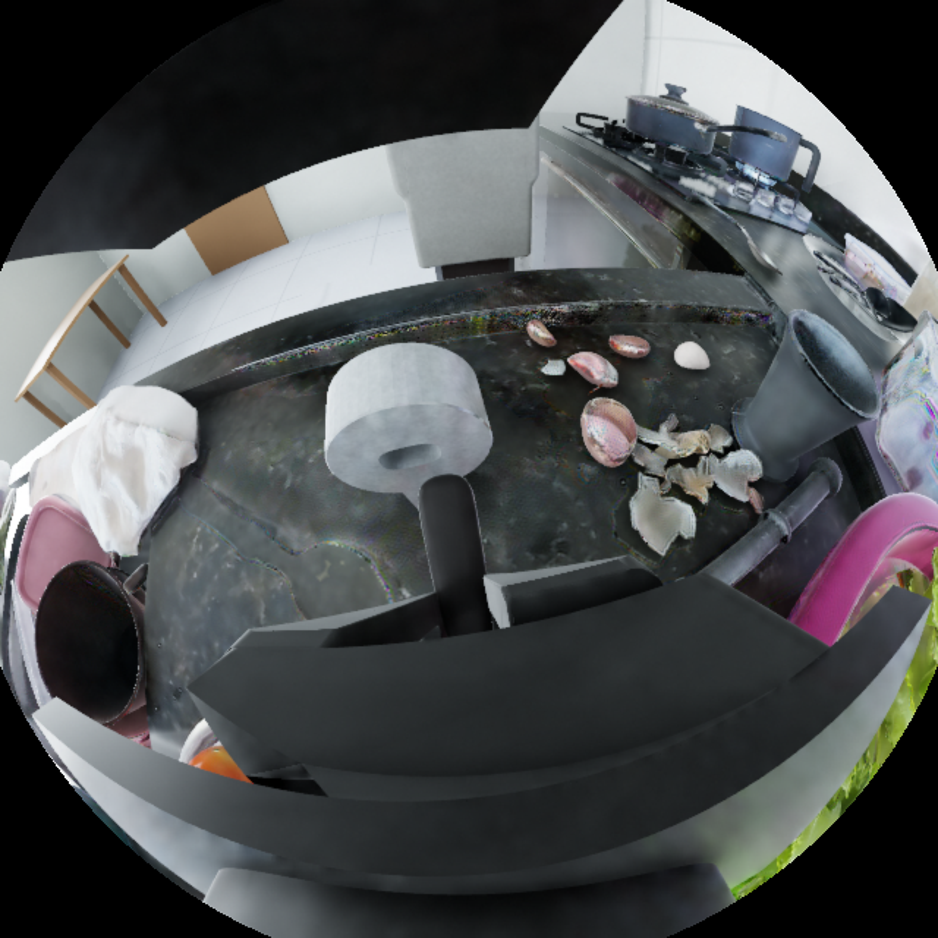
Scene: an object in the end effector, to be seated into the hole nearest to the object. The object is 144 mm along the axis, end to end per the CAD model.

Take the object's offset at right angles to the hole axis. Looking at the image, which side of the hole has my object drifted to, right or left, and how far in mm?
Right, 10 mm
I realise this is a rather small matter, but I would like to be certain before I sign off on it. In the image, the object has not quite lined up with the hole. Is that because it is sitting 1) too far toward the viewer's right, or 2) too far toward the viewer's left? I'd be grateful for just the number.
1
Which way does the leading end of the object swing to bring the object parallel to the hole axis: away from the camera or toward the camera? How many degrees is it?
Away, 13°
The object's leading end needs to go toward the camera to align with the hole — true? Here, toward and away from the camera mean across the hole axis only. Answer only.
Yes
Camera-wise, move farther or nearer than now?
Nearer
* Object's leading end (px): [441, 475]
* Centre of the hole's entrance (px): [410, 457]
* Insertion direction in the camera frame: [-0.19, -0.87, 0.45]
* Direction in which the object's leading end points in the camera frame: [-0.18, -0.95, 0.24]
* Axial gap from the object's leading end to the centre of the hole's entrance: 8 mm
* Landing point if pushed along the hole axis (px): [438, 455]
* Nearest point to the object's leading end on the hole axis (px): [412, 477]
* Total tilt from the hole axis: 13°
